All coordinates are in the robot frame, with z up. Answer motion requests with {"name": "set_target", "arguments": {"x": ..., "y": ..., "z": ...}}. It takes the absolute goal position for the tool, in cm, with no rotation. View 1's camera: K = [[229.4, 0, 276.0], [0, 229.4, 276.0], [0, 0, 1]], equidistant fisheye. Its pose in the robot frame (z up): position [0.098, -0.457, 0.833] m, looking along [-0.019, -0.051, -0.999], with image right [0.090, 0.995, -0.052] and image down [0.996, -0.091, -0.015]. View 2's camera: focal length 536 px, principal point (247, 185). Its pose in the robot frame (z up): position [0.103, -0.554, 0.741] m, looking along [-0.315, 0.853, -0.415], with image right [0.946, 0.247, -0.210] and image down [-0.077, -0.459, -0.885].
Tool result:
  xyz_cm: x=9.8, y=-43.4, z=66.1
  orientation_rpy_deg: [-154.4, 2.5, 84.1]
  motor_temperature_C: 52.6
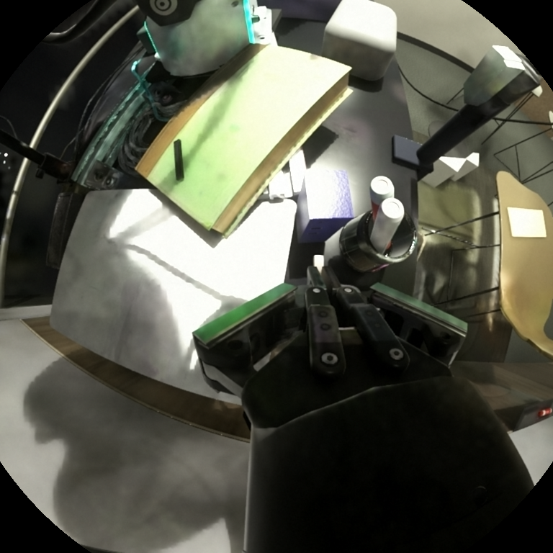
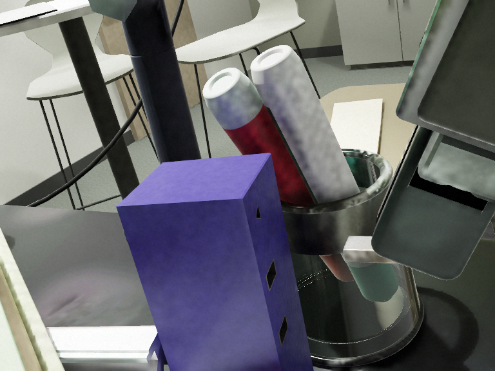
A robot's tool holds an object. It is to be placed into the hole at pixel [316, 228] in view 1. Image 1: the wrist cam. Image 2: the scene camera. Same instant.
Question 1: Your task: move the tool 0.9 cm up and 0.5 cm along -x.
{"name": "set_target", "arguments": {"x": 9.3, "y": -43.4, "z": 67.0}}
